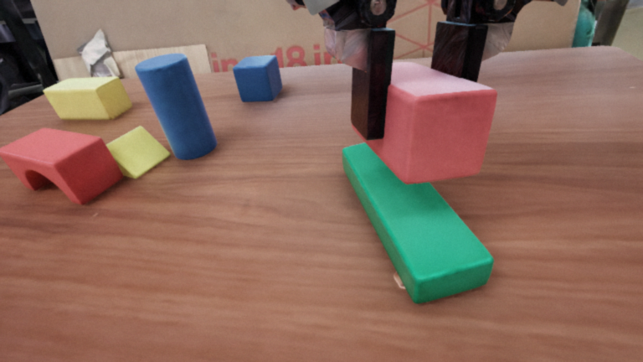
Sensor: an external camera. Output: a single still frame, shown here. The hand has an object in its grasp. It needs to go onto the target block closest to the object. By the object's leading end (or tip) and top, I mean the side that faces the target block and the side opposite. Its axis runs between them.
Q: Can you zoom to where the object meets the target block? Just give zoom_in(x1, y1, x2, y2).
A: zoom_in(250, 12, 600, 362)
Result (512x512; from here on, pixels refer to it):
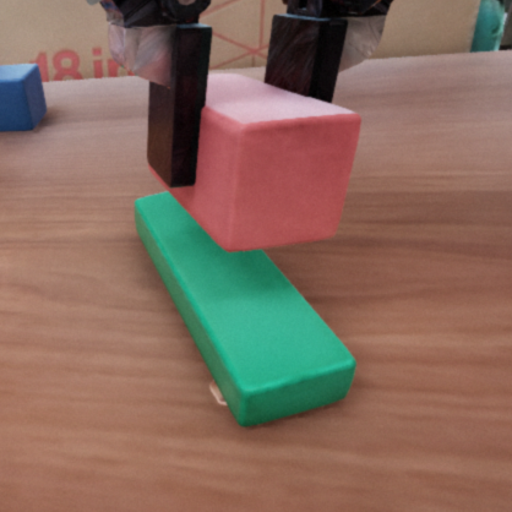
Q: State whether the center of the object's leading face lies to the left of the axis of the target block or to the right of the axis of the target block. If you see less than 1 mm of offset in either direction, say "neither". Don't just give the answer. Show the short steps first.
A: Leading end at (226, 199), target block at (219, 260)
Gap along the axis ≈ 17.6 mm
Pushed straight on, it lands at (224, 248)
Its miss has a component of 4.5 px to the right
Scale that way ≈ 3.4 px/mm
Offset = 4.5 / 3.4 = 1.3 mm
Answer: right
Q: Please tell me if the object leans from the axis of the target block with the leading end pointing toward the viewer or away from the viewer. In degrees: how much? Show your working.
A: Leading end at (226, 199)
20 mm back along its center line: (233, 129)
If it were straight, that would be at (228, 134)
The difference has a component of 5.2 px away from the viewer
At about 1.6 px/mm, that's 5.2 / 1.6 = 3.2 mm
Its top leans asin(3.2 / 20) = 9° that way, so its leading end points toward the viewer
Answer: toward, 9°
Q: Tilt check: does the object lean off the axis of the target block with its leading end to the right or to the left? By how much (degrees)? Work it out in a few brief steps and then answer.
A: Leading end at (226, 199)
20 mm back along its center line: (233, 129)
If it were straight, that would be at (228, 134)
The difference has a component of 4.8 px to the right
At about 3.94 px/mm, that's 4.8 / 3.94 = 1.2 mm
Its top leans asin(1.2 / 20) = 3° that way, so its leading end points to the left
Answer: left, 3°
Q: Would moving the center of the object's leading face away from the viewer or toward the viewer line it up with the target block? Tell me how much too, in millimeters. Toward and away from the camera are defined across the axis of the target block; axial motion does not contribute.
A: toward, 5.5 mm
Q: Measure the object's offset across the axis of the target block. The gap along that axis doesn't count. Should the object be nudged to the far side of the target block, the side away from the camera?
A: No
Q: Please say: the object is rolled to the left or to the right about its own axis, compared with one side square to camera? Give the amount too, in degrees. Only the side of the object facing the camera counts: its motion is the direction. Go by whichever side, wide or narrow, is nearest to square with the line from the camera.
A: right, 27°
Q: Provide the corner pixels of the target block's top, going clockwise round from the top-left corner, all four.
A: (131, 198), (205, 181), (363, 361), (243, 395)
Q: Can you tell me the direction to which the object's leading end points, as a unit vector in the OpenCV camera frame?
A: [0.03, 0.88, 0.47]
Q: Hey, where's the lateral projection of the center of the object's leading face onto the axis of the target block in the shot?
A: (220, 210)
